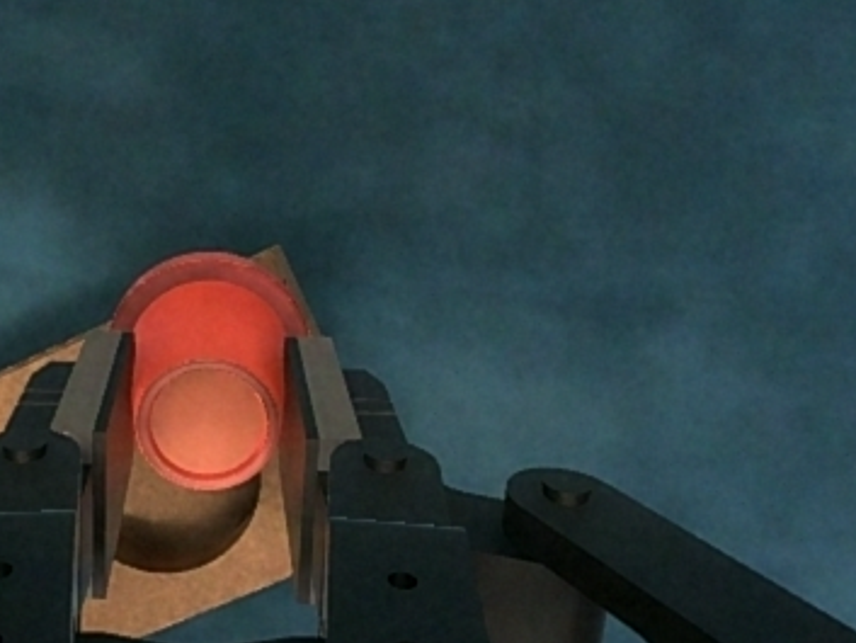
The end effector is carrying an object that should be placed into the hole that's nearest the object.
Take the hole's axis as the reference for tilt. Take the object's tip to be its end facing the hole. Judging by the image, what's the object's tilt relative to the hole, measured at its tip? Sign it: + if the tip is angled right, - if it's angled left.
-8°
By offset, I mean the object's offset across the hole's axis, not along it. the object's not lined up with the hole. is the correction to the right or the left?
to the left
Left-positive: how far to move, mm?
10 mm
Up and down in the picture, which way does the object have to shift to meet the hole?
Down
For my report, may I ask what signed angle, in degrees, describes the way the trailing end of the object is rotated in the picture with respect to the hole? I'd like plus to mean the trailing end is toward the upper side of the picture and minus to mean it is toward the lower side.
-11°
